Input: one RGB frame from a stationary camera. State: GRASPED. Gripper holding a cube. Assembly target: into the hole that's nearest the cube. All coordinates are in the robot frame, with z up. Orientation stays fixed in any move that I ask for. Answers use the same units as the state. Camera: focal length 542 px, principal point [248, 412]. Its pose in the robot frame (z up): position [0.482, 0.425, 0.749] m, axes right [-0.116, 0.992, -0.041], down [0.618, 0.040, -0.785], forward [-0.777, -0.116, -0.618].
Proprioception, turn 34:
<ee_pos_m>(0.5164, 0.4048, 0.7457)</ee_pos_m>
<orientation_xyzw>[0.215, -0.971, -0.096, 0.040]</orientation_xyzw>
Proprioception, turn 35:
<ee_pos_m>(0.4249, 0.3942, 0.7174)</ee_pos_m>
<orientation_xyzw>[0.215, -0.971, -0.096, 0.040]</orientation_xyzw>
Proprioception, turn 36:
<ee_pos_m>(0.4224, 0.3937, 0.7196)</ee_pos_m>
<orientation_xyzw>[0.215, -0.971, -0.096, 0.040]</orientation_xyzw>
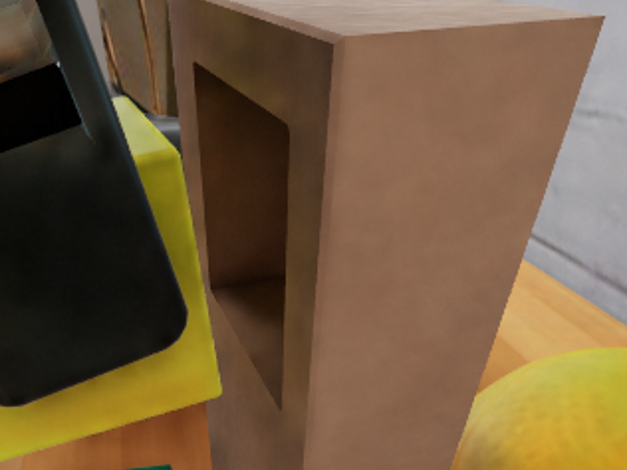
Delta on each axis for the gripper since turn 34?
(-0.0940, -0.0111, -0.0261)
